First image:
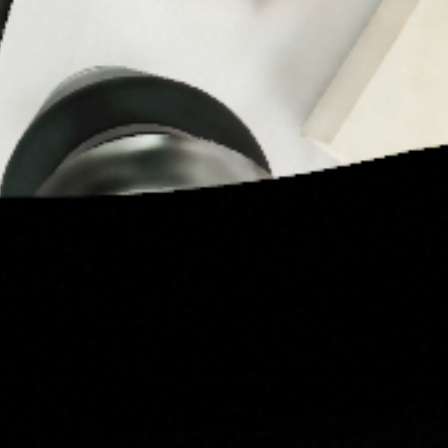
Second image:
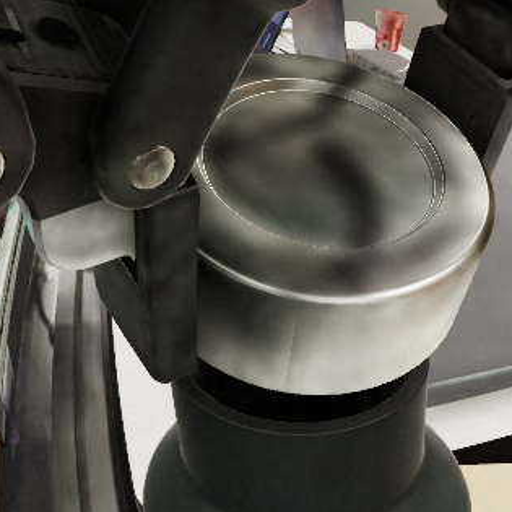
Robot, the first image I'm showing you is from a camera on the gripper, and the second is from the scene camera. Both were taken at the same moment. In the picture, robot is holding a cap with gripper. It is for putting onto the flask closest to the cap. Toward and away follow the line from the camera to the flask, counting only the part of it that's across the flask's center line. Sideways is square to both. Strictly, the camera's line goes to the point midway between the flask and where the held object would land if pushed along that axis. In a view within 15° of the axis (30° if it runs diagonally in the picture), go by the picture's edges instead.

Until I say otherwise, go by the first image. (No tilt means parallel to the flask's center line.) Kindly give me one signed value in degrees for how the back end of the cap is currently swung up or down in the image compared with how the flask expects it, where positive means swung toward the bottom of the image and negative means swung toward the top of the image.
+20.6°
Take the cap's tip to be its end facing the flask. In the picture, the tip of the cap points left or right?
right
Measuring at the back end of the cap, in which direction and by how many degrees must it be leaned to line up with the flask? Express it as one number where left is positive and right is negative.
-3.8°
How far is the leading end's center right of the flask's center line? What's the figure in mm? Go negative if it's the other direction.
0.5
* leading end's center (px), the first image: [159, 264]
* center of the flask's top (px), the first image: [150, 245]
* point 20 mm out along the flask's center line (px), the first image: [158, 265]
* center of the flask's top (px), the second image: [297, 345]
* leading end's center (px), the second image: [300, 253]
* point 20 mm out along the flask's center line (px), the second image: [297, 244]
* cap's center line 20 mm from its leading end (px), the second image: [320, 161]
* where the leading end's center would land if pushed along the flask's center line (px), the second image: [300, 345]
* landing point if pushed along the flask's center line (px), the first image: [152, 246]
